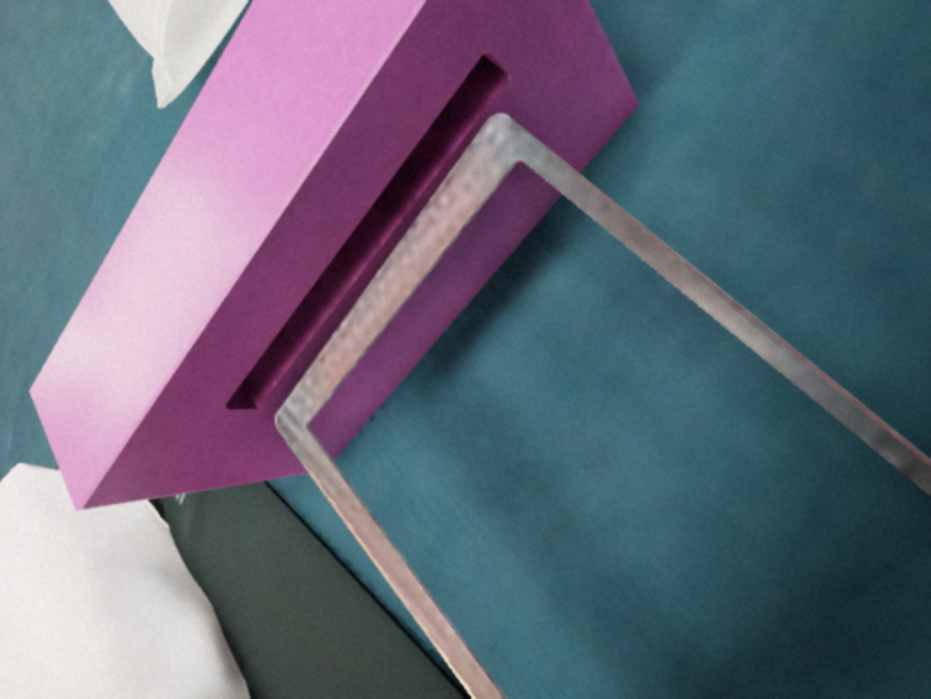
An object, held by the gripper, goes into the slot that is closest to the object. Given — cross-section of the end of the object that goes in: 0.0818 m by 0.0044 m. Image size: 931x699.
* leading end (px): x=376, y=281
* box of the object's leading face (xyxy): [269, 107, 502, 419]
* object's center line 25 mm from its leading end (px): x=454, y=363
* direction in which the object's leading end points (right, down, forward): [-0.65, -0.67, 0.34]
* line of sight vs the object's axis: 59°
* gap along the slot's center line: 0.0019 m
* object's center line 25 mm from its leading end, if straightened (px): x=446, y=367
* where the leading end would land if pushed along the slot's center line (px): x=371, y=275

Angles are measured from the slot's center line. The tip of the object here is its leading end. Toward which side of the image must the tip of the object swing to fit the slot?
Right

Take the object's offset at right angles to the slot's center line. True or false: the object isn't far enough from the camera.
False

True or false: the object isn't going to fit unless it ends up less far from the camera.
True

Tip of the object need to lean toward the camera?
No

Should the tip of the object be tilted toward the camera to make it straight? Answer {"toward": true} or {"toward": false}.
{"toward": false}

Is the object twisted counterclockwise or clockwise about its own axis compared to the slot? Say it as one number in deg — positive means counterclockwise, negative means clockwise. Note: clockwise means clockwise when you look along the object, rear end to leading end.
0

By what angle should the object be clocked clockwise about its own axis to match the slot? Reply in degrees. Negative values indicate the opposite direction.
0
